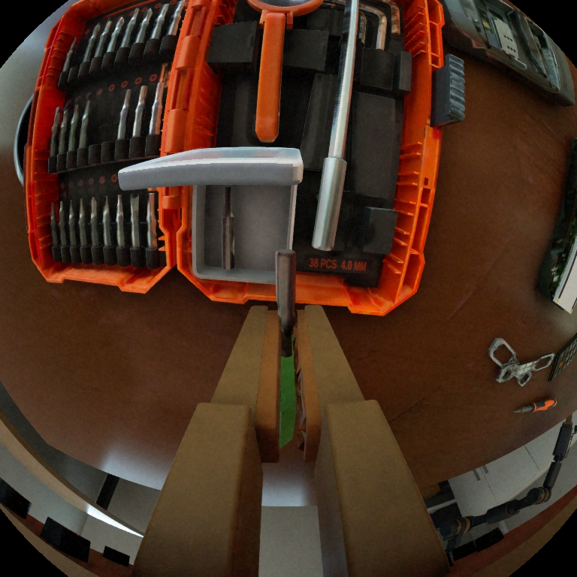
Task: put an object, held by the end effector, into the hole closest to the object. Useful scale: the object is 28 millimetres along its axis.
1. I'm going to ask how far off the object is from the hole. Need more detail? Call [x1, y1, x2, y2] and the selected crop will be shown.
[150, 210, 380, 440]
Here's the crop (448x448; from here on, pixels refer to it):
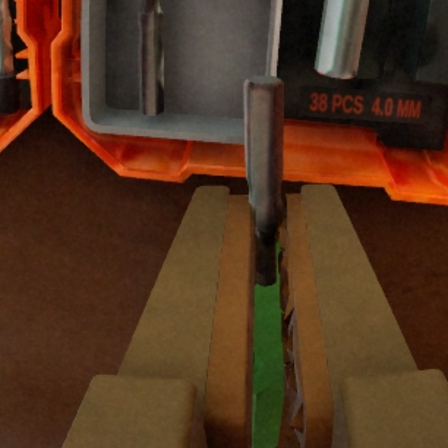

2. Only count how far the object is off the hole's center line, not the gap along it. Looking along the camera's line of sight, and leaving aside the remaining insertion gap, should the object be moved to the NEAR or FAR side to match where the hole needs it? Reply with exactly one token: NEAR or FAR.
FAR

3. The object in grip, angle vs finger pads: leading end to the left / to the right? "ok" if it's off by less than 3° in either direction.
ok

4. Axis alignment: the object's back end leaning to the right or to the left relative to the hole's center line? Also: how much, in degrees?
4° left
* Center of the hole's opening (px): [245, 362]
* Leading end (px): [266, 281]
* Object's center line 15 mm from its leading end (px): [264, 183]
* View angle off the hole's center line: 42°
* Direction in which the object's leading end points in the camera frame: [0.01, 0.92, 0.39]
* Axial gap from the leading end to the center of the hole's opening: 21.1 mm
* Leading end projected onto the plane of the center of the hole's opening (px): [259, 379]
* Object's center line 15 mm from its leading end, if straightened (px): [273, 184]
